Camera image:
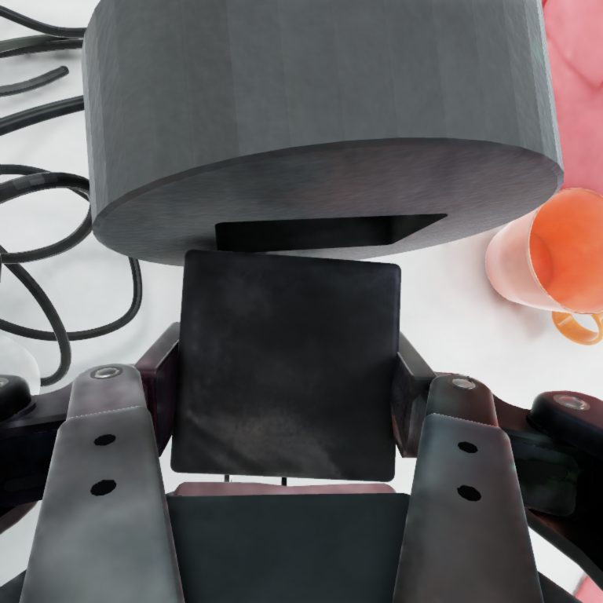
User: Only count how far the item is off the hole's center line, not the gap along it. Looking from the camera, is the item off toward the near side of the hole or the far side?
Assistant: Far side
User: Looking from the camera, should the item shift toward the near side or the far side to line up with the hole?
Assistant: Near side
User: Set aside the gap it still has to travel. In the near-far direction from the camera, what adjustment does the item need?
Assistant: Move it nearer the camera.
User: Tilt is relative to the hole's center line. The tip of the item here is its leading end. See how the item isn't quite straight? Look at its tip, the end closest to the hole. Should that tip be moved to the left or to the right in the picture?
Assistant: Left
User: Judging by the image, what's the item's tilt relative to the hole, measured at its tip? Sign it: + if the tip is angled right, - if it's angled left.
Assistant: 9°
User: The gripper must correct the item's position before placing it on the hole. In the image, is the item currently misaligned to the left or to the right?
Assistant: To the left
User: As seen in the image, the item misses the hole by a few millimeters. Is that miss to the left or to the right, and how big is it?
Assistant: To the left, 9.1 mm
